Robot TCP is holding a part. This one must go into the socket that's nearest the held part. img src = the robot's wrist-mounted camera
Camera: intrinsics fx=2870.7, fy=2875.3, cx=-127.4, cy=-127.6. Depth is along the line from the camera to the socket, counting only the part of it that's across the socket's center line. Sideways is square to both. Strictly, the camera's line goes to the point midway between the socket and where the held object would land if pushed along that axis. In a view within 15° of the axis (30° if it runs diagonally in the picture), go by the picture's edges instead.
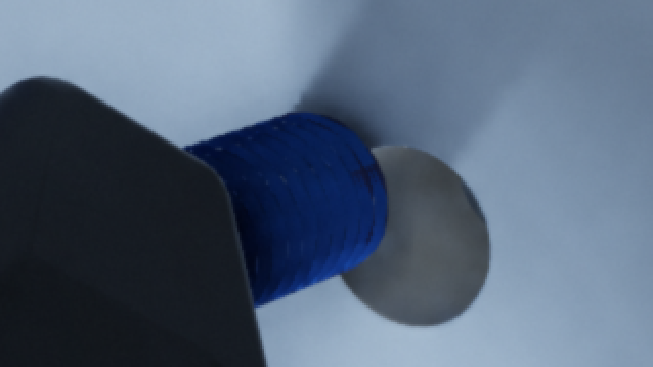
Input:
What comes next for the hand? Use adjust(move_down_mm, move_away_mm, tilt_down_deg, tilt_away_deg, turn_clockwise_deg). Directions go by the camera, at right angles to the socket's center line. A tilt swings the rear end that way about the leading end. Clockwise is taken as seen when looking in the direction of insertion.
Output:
adjust(3.9, -2.1, 3, 0, 0)
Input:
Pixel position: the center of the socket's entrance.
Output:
[405, 237]
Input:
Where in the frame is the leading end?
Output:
[317, 191]
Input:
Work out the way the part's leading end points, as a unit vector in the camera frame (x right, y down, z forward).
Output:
[0.65, -0.11, 0.75]
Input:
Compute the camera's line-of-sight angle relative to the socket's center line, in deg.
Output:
33°
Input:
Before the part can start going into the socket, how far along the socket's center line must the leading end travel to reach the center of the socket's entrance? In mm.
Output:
1.9 mm
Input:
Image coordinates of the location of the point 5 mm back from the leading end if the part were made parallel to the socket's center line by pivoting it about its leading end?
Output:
[264, 217]
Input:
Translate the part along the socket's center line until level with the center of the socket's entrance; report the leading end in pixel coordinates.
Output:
[337, 182]
